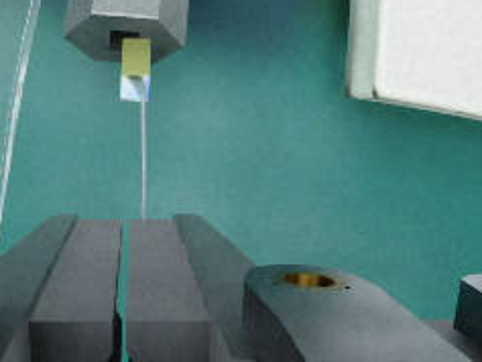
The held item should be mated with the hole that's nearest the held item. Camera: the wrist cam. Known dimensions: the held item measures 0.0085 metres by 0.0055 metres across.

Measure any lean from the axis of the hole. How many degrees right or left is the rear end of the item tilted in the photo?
3° right.
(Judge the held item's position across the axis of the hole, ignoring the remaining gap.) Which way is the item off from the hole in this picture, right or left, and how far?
Right, 2.8 mm
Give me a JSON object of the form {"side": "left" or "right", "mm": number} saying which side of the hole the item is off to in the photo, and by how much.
{"side": "right", "mm": 2.8}
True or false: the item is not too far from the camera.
False
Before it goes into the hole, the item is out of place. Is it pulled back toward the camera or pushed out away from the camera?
Pushed out
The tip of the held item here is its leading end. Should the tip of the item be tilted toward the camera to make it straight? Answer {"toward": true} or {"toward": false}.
{"toward": true}
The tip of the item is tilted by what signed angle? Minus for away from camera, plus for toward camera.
-20°
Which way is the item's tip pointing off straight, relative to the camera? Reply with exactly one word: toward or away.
away
